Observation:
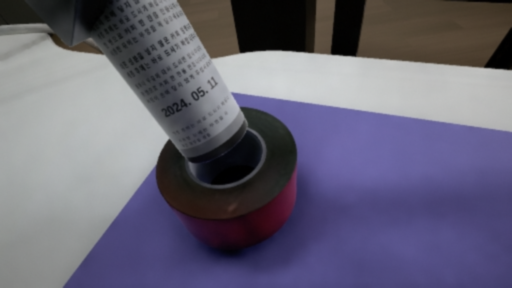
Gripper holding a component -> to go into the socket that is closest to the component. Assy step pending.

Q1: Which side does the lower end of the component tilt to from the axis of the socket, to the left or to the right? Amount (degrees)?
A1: 15 deg right

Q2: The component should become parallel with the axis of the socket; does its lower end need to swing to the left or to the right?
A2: left

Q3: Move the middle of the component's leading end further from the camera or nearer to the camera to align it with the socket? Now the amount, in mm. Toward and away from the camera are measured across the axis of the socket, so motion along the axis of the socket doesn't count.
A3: 1.4 mm further

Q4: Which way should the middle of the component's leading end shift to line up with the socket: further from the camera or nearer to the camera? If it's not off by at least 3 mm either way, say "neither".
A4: neither

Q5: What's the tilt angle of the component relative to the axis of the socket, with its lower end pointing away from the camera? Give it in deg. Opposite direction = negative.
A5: -22

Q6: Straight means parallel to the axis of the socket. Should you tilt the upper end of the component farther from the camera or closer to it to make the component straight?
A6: closer

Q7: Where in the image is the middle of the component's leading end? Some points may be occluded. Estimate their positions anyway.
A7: (218, 142)

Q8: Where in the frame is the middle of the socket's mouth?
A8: (225, 153)

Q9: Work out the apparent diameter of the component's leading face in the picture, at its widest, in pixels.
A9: 71

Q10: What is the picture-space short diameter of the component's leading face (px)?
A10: 27

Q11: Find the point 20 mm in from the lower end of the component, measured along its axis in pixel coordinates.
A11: (184, 91)

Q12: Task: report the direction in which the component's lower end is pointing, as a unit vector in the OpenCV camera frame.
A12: [0.46, 0.77, 0.45]

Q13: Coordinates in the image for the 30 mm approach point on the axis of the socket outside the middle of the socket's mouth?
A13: (203, 84)

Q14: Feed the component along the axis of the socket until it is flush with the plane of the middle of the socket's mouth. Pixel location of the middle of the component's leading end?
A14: (223, 156)
